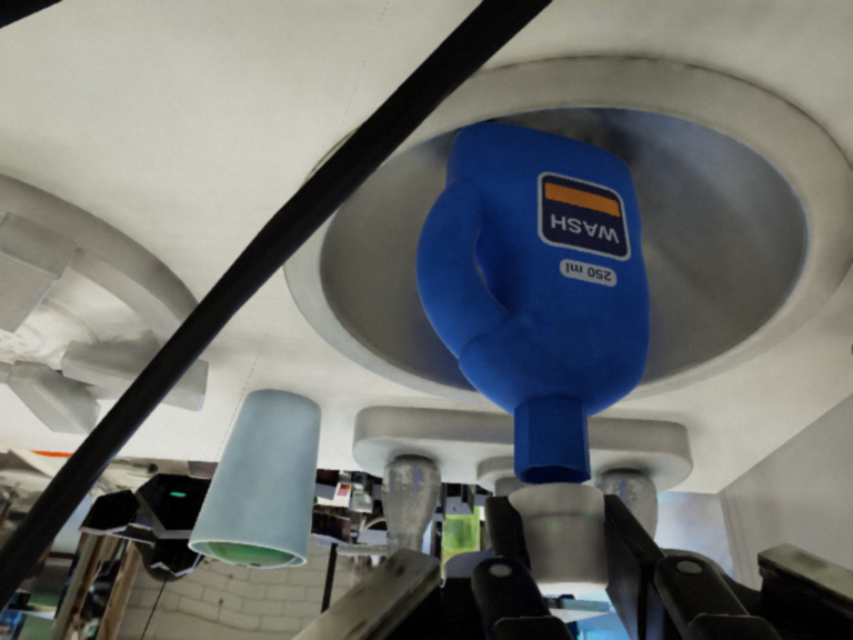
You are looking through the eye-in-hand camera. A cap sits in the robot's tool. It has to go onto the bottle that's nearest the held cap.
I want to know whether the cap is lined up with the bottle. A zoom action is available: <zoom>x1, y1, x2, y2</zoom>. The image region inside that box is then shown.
<zoom>450, 450, 640, 640</zoom>
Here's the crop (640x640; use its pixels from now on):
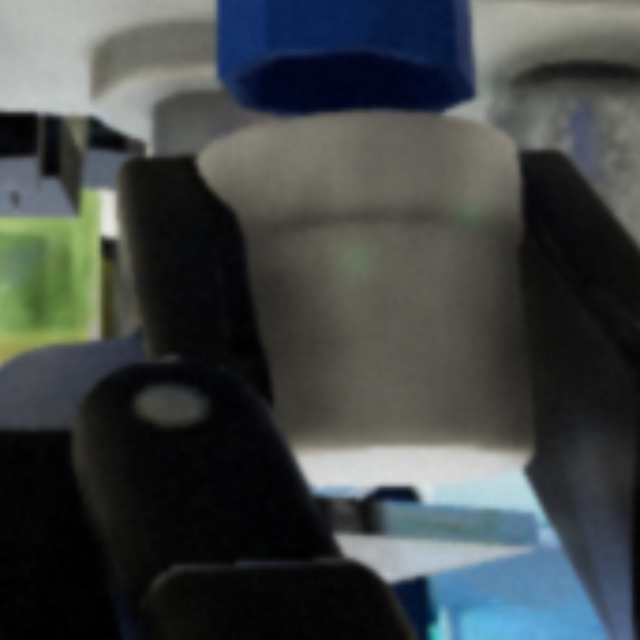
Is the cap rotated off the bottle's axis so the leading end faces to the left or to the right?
left
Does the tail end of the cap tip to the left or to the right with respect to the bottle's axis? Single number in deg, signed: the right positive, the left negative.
4
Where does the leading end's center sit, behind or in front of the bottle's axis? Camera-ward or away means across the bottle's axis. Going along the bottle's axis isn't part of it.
behind
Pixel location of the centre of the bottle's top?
(346, 88)
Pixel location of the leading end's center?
(353, 156)
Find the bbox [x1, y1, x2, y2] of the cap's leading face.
[195, 108, 515, 199]
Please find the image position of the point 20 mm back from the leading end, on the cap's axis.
(384, 424)
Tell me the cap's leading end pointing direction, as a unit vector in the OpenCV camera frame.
[0.00, -0.84, 0.54]
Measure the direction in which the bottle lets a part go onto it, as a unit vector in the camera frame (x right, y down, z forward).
[0.08, -0.84, 0.54]
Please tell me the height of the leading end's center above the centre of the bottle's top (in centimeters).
0.36 cm
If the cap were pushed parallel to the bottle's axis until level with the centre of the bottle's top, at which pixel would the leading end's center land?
(351, 112)
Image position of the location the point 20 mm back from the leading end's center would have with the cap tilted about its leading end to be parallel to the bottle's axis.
(364, 423)
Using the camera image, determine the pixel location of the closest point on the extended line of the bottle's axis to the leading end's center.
(348, 134)
